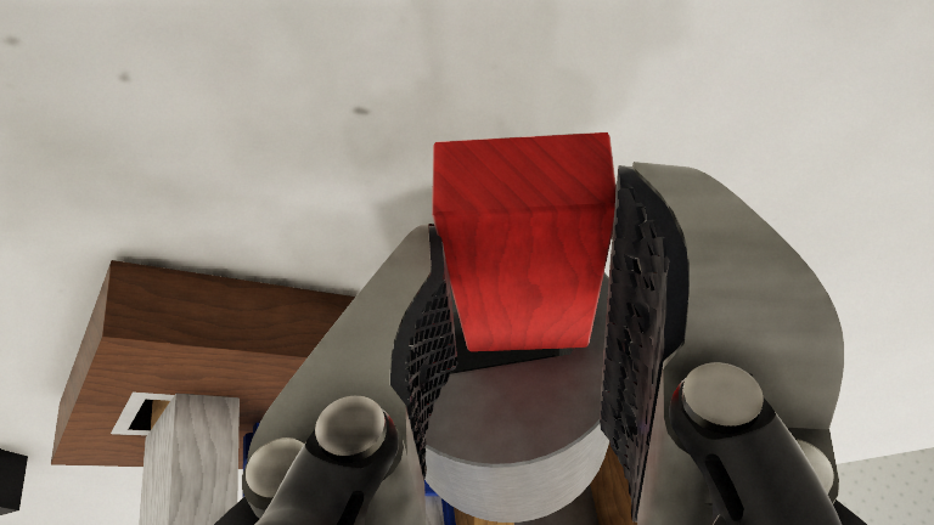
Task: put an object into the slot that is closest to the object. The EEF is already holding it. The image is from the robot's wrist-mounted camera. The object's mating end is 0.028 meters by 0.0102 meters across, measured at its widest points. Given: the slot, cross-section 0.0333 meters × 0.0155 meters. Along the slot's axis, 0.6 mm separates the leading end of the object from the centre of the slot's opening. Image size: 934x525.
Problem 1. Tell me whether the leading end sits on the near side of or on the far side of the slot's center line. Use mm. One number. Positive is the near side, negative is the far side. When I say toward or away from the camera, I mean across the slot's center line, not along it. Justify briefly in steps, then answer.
Leading end at (527, 340), slot at (497, 334)
Gap along the axis ≈ 0.6 mm
Pushed straight in, it lands at (527, 341)
Its miss has a component of 8.5 px to the near side
Scale that way ≈ 3.91 px/mm
Offset = 8.5 / 3.91 = 2.2 mm
Answer: 2.2
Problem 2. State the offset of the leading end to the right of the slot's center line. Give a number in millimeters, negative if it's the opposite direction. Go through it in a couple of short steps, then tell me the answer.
Leading end at (527, 340), slot at (497, 334)
Gap along the axis ≈ 0.6 mm
Pushed straight in, it lands at (527, 341)
Its miss has a component of 29.2 px right
Scale that way ≈ 4.27 px/mm
Offset = 29.2 / 4.27 = 6.8 mm
Answer: 6.8
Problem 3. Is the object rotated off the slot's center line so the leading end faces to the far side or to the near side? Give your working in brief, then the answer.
If it were straight, the object would be seen about 24° from end-on
It's seen about 22° from end-on
Its back end leans 24 - 22 = 2° to the near side, so its leading end points to the far side
Answer: far side
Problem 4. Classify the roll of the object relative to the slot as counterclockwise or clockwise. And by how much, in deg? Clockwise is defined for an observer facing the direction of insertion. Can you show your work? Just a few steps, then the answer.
Across its leading end, its midline runs from (467, 342) to (588, 337)
Matched to the slot, that would run from (468, 350) to (586, 330)
So it's rolled about 8° clockwise
Answer: 8° clockwise
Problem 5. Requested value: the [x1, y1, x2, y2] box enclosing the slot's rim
[424, 294, 574, 376]
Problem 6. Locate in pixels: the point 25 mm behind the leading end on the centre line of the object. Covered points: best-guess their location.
(526, 293)
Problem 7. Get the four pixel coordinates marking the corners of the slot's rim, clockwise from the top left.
(424, 317), (560, 294), (574, 353), (431, 376)
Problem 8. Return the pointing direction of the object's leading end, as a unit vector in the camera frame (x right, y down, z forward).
[0.08, 0.47, 0.88]
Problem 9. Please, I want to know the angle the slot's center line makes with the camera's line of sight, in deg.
24
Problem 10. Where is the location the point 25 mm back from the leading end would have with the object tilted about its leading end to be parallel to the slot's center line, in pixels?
(525, 290)
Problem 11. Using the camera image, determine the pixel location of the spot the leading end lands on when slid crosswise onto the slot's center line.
(497, 333)
